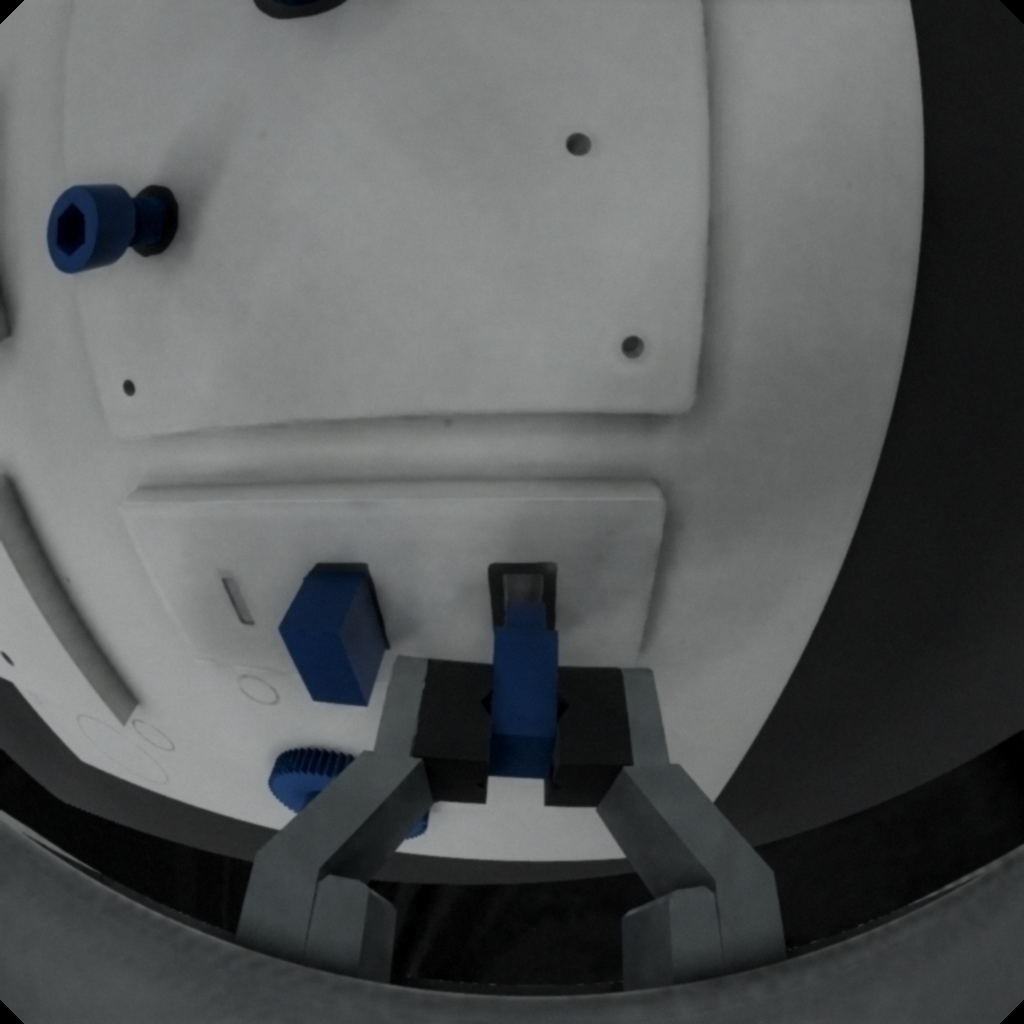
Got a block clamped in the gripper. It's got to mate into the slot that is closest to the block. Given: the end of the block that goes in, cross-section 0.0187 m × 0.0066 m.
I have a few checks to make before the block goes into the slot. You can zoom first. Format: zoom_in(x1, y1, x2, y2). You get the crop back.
zoom_in(360, 450, 730, 820)
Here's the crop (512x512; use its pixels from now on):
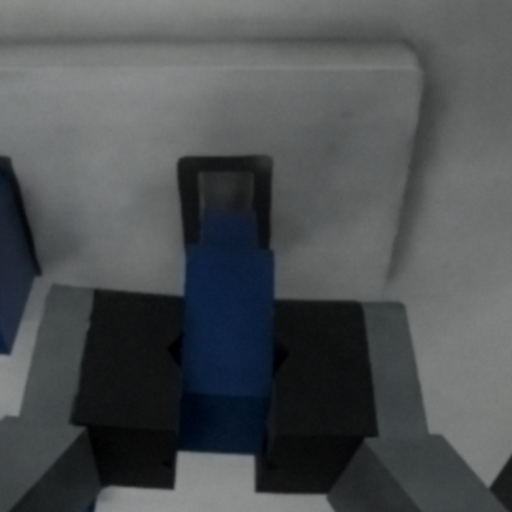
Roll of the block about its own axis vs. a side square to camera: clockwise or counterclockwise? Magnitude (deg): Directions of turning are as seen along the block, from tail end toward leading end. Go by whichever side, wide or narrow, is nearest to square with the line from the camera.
Clockwise, 4°
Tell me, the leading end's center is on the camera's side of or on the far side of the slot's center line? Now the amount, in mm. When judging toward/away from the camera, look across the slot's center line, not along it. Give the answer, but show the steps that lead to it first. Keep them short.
Leading end at (223, 268), slot at (226, 224)
Gap along the axis ≈ 8.6 mm
Pushed straight in, it lands at (224, 223)
Its miss has a component of 1.3 px towards the camera
Scale that way ≈ 5.12 px/mm
Offset = 1.3 / 5.12 = 0.3 mm
Answer: Camera's side, 0.3 mm
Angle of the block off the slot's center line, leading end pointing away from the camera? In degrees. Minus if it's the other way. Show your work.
Leading end at (223, 268)
20 mm back along its center line: (222, 379)
If it were straight, that would be at (219, 396)
The difference has a component of 15.4 px towards the camera
At about 4.78 px/mm, that's 15.4 / 4.78 = 3.2 mm
Its tail end leans asin(3.2 / 20) = 9° that way, so its leading end points away from the camera
Answer: +9
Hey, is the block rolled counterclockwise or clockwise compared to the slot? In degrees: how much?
Clockwise, 5°
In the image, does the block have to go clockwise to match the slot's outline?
No.
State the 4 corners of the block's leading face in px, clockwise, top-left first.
(203, 207), (256, 210), (241, 321), (194, 318)
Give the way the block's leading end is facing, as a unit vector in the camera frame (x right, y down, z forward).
[0.02, -0.38, 0.92]
